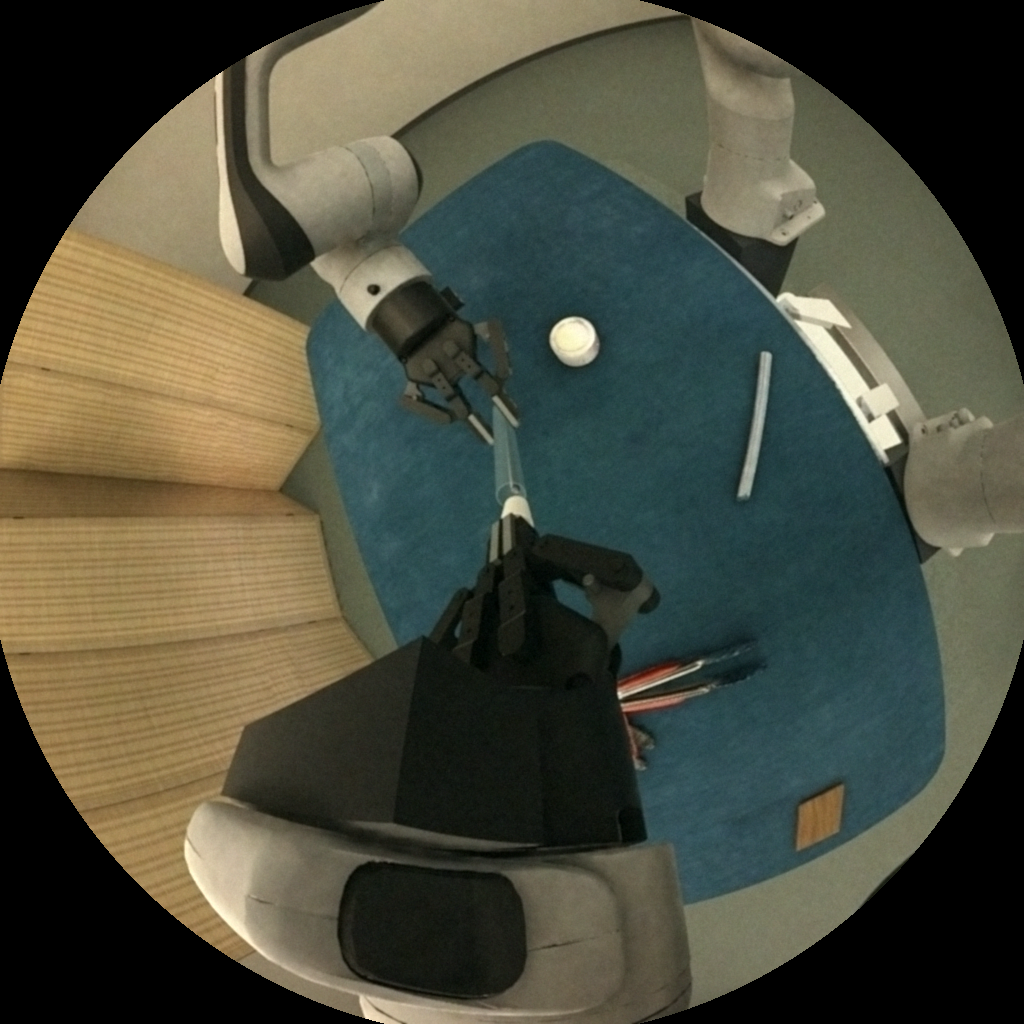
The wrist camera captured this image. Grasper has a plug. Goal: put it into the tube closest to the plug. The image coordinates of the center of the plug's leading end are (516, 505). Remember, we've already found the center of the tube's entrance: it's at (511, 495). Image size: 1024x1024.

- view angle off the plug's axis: 32°
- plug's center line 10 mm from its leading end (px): (516, 513)
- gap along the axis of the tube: 12.6 mm
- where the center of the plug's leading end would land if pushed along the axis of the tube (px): (515, 495)
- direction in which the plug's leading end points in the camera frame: [0.01, -0.54, 0.84]
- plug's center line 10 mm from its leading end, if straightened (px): (517, 513)
